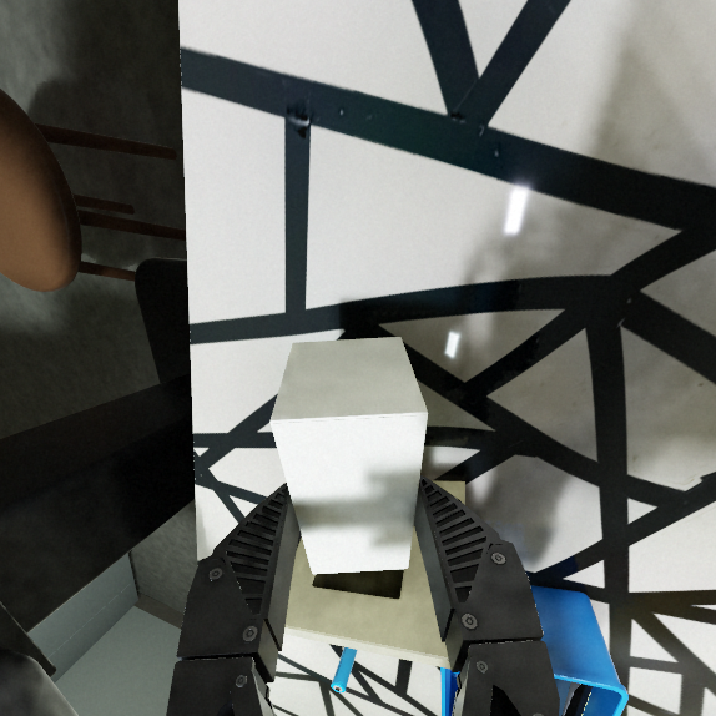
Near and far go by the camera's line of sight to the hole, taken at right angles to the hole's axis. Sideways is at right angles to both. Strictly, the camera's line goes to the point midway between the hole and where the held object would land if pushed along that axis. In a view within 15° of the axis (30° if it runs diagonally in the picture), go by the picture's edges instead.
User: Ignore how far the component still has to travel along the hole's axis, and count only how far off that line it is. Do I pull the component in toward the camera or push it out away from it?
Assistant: Pull it in toward the camera, 3 mm.
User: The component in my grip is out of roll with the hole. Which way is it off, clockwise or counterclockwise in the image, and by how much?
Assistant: Counterclockwise, by 16°.
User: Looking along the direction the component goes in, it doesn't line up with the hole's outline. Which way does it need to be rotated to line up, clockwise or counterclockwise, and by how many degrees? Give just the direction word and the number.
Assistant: clockwise 16
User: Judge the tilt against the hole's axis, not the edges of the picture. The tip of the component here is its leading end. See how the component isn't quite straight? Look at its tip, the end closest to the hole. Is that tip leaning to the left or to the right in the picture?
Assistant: Left
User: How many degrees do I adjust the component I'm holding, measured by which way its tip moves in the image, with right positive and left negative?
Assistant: 13°
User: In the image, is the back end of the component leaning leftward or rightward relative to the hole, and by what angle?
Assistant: Rightward, 13°
